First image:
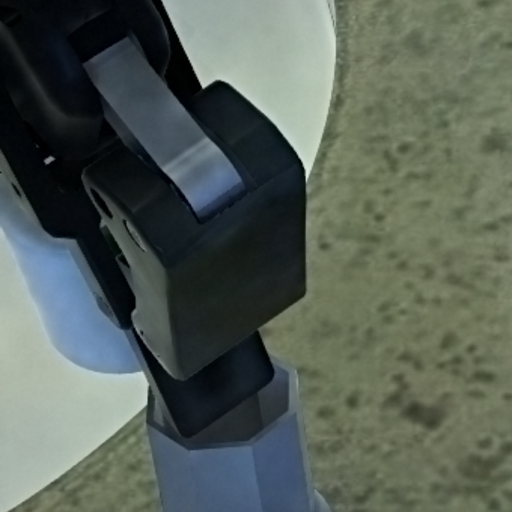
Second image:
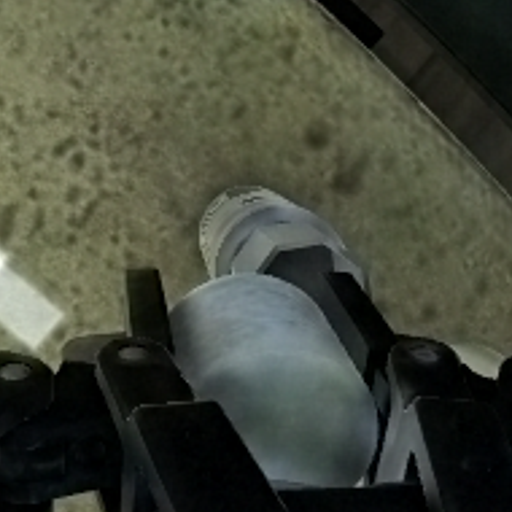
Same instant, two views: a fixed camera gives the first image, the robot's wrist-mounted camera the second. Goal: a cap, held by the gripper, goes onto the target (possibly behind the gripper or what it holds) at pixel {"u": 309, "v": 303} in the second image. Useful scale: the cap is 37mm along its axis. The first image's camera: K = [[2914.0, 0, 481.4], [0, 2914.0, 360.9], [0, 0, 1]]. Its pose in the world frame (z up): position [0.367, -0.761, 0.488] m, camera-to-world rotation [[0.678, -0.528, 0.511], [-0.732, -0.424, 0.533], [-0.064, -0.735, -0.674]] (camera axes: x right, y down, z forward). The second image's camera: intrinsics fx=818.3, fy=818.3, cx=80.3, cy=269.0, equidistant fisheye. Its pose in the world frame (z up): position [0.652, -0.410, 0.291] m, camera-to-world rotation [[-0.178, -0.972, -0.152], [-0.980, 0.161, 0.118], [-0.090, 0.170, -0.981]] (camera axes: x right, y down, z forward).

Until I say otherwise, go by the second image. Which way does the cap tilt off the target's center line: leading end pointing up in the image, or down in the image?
up

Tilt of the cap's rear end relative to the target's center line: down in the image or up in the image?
down

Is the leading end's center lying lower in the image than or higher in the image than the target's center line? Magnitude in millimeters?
lower, 6 mm

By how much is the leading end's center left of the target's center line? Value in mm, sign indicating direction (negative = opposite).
16

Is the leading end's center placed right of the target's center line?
no
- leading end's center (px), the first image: (134, 305)
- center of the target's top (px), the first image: (221, 396)
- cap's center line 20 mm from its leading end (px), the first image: (106, 235)
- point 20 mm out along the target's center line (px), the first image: (208, 316)
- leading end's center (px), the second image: (242, 350)
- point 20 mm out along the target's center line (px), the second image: (328, 325)
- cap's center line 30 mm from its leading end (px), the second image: (269, 426)
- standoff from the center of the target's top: 16 mm
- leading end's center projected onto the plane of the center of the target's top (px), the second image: (235, 331)
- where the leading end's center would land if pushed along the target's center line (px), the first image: (146, 367)

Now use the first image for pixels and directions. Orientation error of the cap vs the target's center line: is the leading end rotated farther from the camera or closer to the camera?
farther
